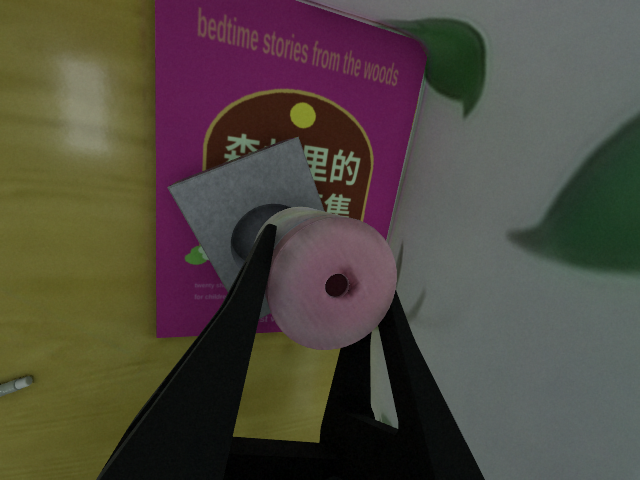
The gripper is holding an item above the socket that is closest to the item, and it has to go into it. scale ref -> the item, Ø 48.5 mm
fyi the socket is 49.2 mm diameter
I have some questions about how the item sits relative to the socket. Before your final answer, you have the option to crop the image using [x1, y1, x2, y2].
[150, 120, 370, 340]
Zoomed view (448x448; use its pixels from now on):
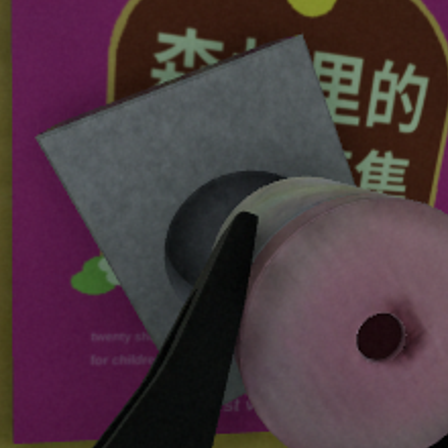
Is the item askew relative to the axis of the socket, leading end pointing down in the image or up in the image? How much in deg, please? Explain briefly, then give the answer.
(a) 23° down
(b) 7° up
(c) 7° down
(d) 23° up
Leading end at (304, 270)
50 mm back along its center line: (370, 328)
If it were straight, that would be at (374, 362)
The difference has a component of 33.2 px up in the image
At about 5.09 px/mm, that's 33.2 / 5.09 = 6.5 mm
Its tail end leans asin(6.5 / 50) = 7° that way, so its leading end points down in the image
Answer: c
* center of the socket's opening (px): (251, 253)
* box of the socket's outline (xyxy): [164, 170, 330, 329]
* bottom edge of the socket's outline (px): (255, 328)
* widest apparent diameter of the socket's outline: 168 px
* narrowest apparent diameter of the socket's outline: 156 px
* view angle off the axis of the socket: 20°
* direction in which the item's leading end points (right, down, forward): [-0.30, -0.16, 0.94]
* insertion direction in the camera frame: [-0.32, -0.29, 0.90]
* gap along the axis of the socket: 25.3 mm
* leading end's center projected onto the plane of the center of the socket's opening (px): (283, 242)
